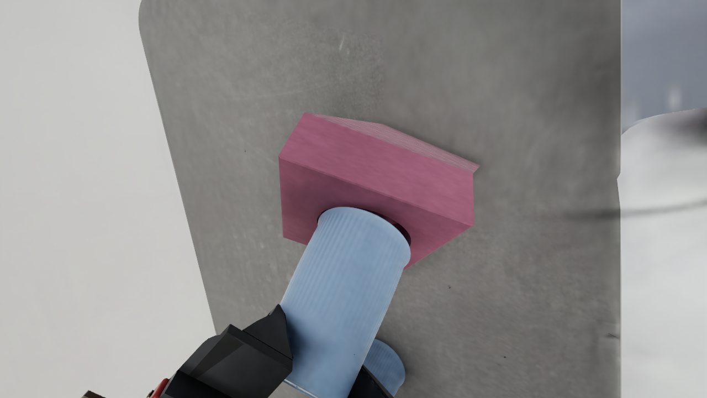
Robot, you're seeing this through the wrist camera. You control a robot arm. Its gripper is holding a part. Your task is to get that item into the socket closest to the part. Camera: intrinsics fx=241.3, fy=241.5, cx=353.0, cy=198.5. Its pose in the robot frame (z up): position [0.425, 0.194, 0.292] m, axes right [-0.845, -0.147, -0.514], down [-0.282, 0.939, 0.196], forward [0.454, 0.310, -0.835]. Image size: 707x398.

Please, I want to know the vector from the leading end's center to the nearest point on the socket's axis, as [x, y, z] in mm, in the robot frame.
[2.7, 4.1, -2.5]
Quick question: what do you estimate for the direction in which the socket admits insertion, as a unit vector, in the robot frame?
[0.26, -0.62, -0.74]
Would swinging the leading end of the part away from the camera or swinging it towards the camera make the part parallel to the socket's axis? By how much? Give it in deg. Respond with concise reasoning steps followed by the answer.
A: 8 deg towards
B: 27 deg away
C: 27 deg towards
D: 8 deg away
If it were straight, the part would be seen about 66° from end-on
It's seen about 58° from end-on
Its rear end leans 66 - 58 = 8° towards the camera, so its leading end points away from the camera
Final answer: A
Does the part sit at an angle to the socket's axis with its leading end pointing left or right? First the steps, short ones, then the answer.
Leading end at [362, 241]
50 mm back along its center line: [338, 294]
If it were straight, that would be at [346, 301]
The difference has a component of 9.7 px left
At about 1.35 px/mm, that's 9.7 / 1.35 = 7.2 mm
Its rear end leans asin(7.2 / 50) = 8° that way, so its leading end points right
Final answer: Right
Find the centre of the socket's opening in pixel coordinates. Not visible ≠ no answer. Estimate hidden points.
[362, 234]
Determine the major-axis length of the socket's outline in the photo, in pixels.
97
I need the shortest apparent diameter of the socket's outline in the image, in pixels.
43
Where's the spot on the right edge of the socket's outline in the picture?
[409, 247]
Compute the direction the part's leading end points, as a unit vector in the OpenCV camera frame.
[0.37, -0.67, 0.64]
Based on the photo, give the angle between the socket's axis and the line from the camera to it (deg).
64
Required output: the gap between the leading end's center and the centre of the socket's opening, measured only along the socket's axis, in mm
9.3
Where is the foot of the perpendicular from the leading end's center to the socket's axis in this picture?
[360, 243]
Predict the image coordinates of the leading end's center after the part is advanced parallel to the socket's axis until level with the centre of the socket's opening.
[364, 232]
